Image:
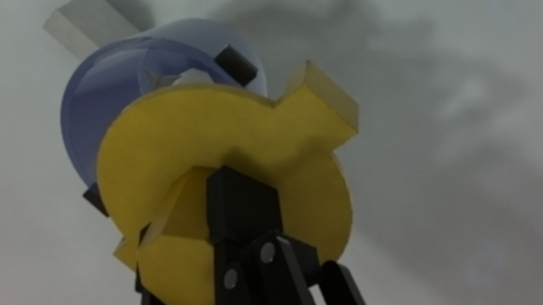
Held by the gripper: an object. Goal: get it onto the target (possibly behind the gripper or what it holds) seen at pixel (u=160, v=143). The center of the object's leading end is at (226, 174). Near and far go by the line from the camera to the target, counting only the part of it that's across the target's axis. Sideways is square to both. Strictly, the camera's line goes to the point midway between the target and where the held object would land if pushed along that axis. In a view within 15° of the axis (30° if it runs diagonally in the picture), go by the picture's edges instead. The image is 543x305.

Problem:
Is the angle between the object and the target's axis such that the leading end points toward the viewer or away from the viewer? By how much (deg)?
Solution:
5° toward
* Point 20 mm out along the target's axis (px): (135, 181)
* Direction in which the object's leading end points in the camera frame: [0.27, -0.43, 0.86]
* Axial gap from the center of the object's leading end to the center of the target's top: 6.6 mm
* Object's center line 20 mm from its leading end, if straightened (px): (209, 220)
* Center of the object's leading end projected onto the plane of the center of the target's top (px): (231, 161)
